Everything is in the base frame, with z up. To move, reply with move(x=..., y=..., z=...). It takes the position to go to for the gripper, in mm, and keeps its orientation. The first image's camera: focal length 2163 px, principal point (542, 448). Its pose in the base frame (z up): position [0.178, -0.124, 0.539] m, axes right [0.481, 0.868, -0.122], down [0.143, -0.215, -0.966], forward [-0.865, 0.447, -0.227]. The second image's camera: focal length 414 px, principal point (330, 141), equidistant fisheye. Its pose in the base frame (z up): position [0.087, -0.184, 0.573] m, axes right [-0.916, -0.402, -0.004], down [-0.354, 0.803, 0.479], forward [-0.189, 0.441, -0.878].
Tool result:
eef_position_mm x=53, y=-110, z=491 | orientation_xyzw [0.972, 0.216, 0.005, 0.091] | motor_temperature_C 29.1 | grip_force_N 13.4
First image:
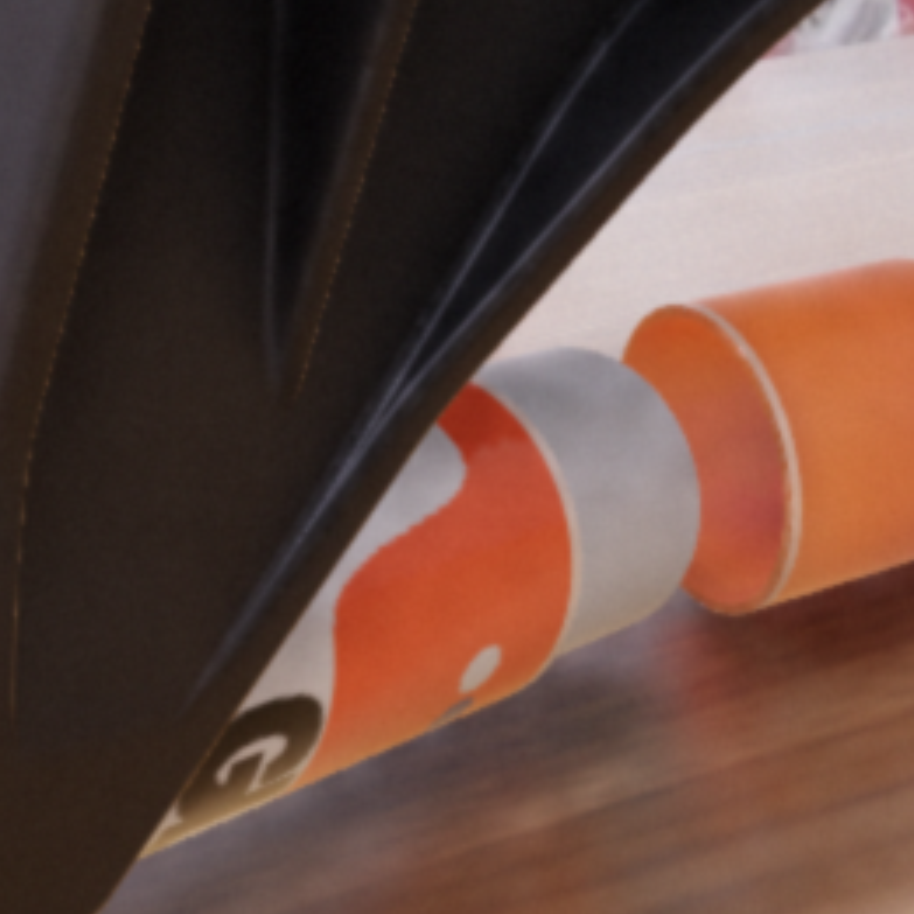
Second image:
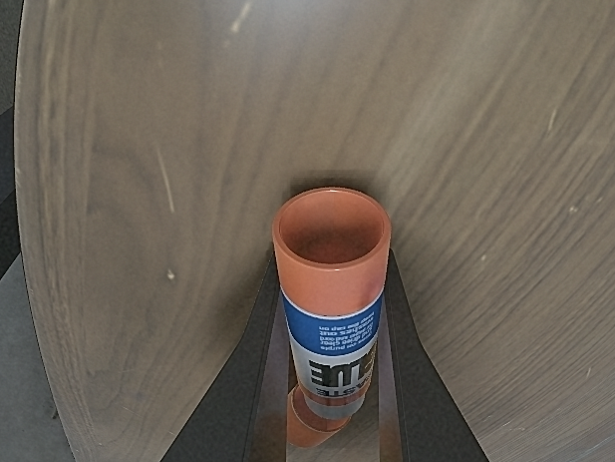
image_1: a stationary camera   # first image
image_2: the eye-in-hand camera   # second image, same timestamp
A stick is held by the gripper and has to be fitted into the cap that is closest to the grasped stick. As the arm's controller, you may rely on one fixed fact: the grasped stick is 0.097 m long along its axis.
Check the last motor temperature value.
29.1 C
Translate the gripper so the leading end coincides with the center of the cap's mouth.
move(x=53, y=-98, z=491)
